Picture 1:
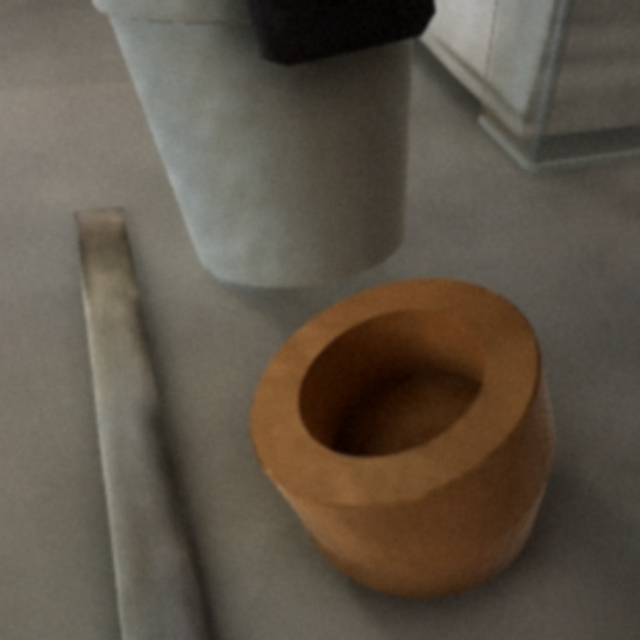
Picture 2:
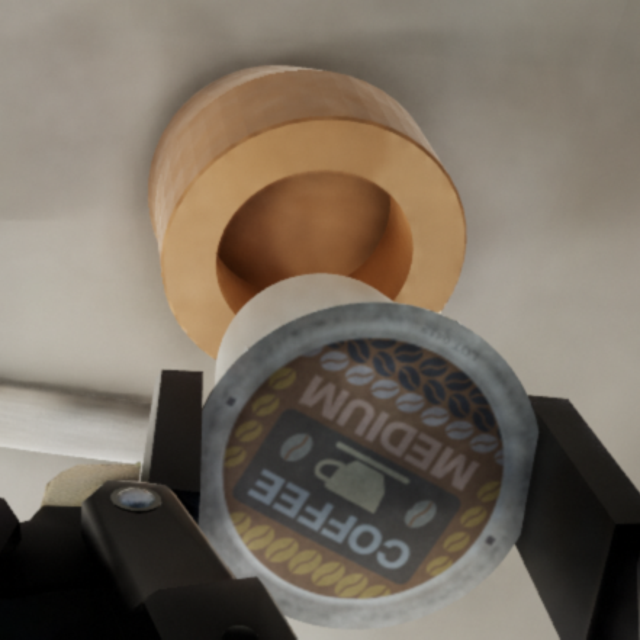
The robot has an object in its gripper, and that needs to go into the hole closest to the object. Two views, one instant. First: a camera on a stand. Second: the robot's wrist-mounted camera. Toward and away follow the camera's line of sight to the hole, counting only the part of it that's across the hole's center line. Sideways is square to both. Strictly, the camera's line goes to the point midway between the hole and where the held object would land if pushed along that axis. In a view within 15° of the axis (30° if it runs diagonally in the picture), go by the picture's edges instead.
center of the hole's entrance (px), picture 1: (390, 377)
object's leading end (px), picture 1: (304, 240)
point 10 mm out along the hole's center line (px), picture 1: (375, 344)
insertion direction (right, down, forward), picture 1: [0.23, 0.64, 0.73]
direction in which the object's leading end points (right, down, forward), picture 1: [0.02, 0.79, 0.61]
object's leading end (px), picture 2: (315, 369)
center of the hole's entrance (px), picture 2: (314, 260)
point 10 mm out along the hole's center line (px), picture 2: (323, 285)
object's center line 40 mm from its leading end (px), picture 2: (358, 458)
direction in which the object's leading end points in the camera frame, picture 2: [-0.02, -0.26, 0.97]
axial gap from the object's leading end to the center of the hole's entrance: 35.1 mm
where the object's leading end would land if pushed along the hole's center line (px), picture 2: (287, 271)
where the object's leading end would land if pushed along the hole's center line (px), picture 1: (366, 371)

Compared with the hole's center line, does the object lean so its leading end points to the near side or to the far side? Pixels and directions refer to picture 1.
near side

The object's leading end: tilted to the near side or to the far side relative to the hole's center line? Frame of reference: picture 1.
near side

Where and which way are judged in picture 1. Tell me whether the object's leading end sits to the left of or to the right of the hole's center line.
left

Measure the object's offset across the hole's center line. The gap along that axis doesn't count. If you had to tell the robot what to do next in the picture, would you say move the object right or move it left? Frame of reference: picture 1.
I'd say move it right.

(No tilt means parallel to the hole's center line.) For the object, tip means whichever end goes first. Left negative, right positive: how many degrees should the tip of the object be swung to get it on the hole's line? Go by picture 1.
15°

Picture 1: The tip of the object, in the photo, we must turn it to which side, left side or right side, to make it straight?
right

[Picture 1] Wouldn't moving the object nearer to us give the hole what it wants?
Yes

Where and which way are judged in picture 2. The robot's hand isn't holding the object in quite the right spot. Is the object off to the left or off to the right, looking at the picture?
It's off to the left.

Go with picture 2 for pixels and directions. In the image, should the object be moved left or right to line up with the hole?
Right
